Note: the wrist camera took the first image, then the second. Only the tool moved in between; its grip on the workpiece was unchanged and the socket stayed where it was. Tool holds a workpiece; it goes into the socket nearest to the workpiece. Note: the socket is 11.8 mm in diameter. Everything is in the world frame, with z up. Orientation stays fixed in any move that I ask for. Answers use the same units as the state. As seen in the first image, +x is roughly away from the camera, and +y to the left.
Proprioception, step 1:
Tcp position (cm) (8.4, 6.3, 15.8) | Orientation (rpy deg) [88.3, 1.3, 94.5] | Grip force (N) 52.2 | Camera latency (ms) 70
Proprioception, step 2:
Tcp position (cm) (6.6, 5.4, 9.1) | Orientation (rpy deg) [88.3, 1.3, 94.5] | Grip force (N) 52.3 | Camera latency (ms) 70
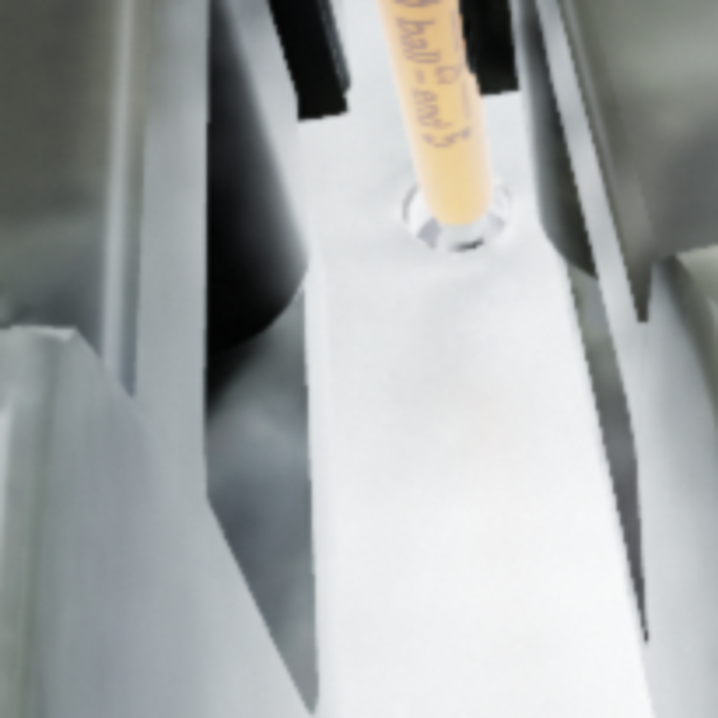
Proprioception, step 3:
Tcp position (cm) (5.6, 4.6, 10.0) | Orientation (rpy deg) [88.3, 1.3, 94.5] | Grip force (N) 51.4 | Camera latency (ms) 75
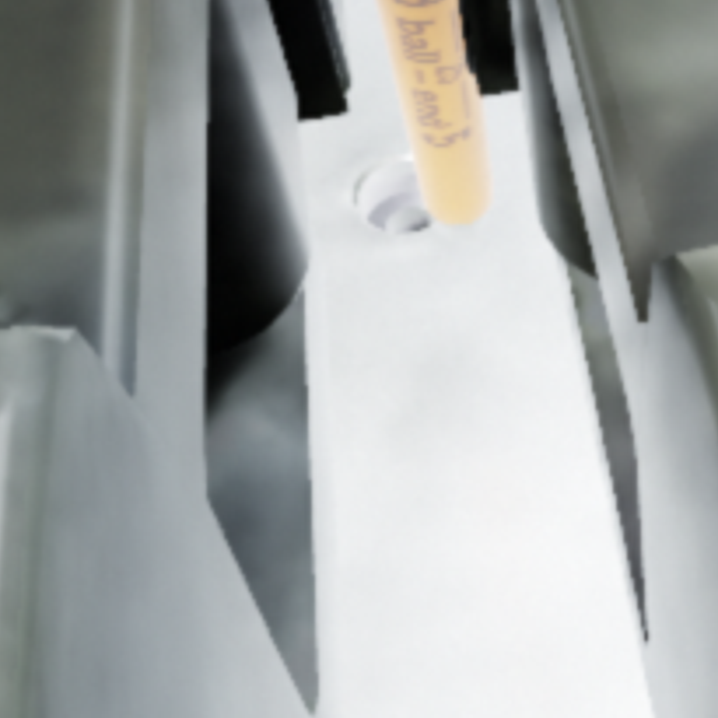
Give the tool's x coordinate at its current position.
5.6 cm
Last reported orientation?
[88.3, 1.3, 94.5]
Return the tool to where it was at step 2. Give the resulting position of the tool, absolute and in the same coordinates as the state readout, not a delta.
(6.6, 5.4, 9.1)
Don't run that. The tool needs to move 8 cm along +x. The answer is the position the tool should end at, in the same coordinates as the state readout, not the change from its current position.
(13.6, 4.6, 10.0)
